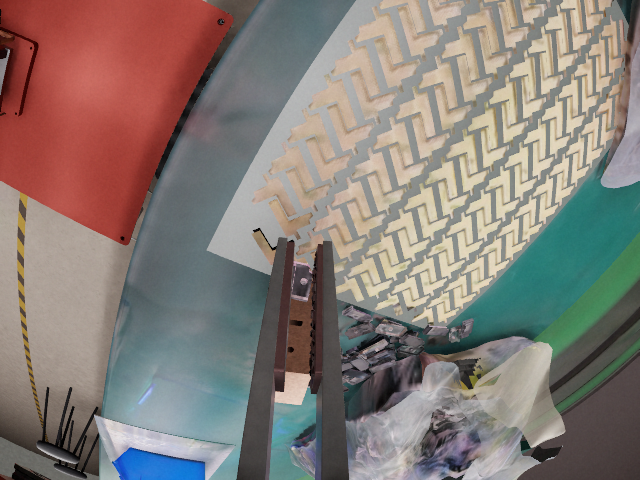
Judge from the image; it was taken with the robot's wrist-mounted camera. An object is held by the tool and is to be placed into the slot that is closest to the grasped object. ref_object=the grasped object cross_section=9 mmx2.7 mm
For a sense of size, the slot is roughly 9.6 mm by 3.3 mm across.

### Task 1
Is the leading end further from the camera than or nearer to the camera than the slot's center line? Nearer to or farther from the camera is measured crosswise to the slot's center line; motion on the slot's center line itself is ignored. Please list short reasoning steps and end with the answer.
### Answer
Leading end at [298, 298], slot at [292, 322]
Gap along the axis ≈ 15.2 mm
Pushed straight in, it lands at [293, 319]
Its miss has a component of 3.3 px further from the camera
Scale that way ≈ 1.56 px/mm
Offset = 3.3 / 1.56 = 2.1 mm
=> Further
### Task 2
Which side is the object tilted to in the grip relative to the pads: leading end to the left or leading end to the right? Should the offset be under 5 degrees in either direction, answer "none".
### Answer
none
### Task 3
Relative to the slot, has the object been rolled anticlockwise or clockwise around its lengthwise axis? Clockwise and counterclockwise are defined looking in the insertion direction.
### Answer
Clockwise
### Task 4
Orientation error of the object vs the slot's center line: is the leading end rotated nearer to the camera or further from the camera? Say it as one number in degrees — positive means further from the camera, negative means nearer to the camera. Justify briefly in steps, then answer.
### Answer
If it were straight, the object would be seen about 44° from end-on
It's seen about 40° from end-on
Its rear end leans 44 - 40 = 4° nearer to the camera, so its leading end points further from the camera
=> 4
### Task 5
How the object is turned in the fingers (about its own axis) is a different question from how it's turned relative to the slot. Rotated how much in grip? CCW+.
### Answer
-8°
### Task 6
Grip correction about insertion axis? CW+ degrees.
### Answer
-8°
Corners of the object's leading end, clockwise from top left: [289, 293], [308, 298], [307, 302], [287, 298]
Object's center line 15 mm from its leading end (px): [302, 275]
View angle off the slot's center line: 40 degrees
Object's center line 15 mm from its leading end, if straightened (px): [303, 273]
